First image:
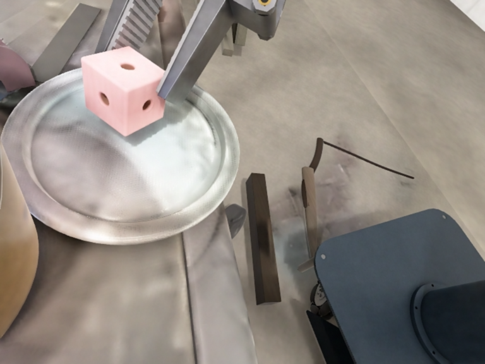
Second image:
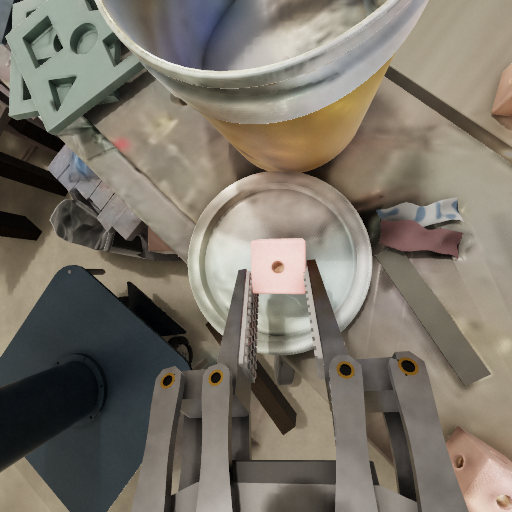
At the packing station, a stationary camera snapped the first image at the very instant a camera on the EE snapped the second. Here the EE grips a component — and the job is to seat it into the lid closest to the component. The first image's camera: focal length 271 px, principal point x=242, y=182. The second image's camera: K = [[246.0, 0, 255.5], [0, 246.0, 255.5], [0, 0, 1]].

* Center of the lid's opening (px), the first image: x=135, y=134
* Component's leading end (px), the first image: x=126, y=112
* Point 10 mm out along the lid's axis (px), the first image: x=134, y=123
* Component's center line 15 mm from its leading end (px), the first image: x=127, y=90
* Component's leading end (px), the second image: x=281, y=261
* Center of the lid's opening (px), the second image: x=273, y=260
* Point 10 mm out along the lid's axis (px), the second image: x=271, y=259
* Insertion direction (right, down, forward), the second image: [0.19, 0.07, 0.98]
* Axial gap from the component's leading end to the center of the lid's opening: 12.6 mm
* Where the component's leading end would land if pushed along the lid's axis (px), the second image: x=282, y=261
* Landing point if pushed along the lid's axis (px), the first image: x=128, y=127

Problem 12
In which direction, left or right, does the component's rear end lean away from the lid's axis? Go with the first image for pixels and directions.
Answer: Right

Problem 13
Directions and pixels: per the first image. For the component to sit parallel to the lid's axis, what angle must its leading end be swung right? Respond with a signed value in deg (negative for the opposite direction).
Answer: 6.4

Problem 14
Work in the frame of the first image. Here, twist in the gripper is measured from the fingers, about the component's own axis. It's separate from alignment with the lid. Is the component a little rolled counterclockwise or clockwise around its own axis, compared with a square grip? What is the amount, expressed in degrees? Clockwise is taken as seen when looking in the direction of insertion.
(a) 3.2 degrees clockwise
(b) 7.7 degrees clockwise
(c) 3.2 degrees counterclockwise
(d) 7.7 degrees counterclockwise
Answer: b

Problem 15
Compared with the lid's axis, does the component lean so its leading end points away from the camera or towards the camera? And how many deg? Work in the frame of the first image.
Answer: 7.6 degrees towards

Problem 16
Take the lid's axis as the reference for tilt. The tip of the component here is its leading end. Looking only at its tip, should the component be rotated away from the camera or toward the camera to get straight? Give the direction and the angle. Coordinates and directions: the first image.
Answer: Away from the camera, 7.6°

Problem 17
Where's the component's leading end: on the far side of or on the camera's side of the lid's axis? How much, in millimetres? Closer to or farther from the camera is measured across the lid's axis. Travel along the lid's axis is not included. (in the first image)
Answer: 5.9 mm to the far side

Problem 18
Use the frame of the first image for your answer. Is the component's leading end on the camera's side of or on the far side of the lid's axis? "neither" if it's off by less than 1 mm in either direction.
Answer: Far side

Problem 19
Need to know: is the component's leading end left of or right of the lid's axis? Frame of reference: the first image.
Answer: Left

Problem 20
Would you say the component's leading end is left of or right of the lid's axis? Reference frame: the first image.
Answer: Left

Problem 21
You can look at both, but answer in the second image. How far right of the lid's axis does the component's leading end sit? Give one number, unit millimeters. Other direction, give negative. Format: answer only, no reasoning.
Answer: 6.8

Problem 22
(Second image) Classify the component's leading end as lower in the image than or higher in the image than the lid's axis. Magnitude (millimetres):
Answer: 1.1 mm lower

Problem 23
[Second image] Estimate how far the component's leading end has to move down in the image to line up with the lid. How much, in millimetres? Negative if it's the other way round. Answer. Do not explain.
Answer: -1.1
